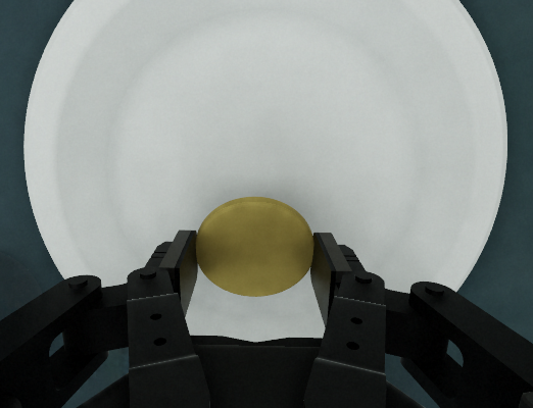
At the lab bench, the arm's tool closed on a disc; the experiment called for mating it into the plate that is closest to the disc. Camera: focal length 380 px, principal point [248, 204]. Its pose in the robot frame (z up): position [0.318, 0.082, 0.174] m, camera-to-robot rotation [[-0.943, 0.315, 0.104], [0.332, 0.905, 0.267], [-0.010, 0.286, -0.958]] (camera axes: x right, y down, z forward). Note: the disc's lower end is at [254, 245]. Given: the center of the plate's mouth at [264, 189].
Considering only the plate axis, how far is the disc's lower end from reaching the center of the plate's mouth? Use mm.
Can't tell exactly when looking along the axis: probably 0 to 13 mm. A look from the side would help.
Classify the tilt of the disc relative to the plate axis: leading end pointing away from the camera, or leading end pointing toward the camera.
toward
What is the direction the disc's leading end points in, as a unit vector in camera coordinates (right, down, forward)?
[0.02, -0.52, 0.85]
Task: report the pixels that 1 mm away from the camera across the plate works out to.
2.3
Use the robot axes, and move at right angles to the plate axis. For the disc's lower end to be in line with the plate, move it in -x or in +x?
-x
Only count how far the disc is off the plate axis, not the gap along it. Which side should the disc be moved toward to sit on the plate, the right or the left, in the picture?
right
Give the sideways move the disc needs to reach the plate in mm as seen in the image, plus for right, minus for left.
+5.6 mm
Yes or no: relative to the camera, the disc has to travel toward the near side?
Yes
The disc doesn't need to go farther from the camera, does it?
No, it doesn't.
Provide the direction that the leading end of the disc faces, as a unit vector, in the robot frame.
[-0.10, -0.24, -0.97]
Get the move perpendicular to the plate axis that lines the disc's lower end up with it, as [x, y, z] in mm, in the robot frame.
[-11.4, -19.9, 0.0]
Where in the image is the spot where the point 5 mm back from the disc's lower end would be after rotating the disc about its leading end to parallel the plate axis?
[254, 250]
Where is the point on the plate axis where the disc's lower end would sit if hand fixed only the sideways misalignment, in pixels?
[265, 193]
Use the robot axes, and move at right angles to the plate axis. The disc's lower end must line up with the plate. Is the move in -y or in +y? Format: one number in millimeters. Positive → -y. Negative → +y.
+19.9
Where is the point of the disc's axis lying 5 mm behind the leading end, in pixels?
[254, 253]
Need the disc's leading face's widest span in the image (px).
117
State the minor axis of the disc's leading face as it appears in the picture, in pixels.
93
